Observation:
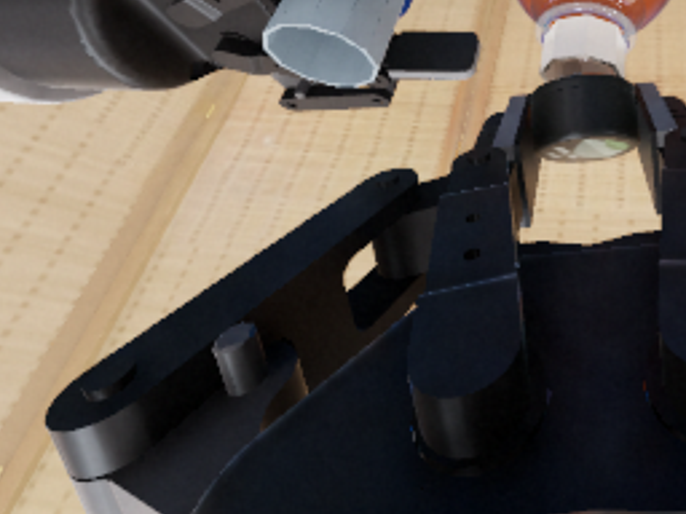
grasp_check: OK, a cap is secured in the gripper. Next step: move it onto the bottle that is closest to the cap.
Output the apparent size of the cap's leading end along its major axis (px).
105 px
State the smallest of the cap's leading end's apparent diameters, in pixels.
37 px
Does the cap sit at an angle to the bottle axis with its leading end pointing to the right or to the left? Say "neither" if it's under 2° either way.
left
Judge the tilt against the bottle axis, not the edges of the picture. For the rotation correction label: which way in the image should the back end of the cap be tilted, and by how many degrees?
Left, 10°
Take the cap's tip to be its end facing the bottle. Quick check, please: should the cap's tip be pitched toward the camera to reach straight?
No
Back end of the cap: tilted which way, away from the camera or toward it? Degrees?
Away from the camera, 9°
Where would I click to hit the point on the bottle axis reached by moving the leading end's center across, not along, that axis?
[581, 90]
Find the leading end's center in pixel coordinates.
[582, 93]
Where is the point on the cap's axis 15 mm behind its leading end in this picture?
[587, 143]
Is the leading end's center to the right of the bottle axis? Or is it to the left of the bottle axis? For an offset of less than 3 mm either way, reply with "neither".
neither
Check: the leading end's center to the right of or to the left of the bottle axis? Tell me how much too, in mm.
0 mm
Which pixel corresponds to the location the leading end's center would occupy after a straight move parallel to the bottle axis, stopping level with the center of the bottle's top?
[583, 82]
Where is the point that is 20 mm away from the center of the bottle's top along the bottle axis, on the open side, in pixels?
[576, 141]
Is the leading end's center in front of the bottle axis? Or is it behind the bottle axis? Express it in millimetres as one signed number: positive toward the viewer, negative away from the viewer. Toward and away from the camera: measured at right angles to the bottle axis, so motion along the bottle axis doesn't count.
-2
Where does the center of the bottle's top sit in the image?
[582, 78]
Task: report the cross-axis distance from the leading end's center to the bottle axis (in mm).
2 mm
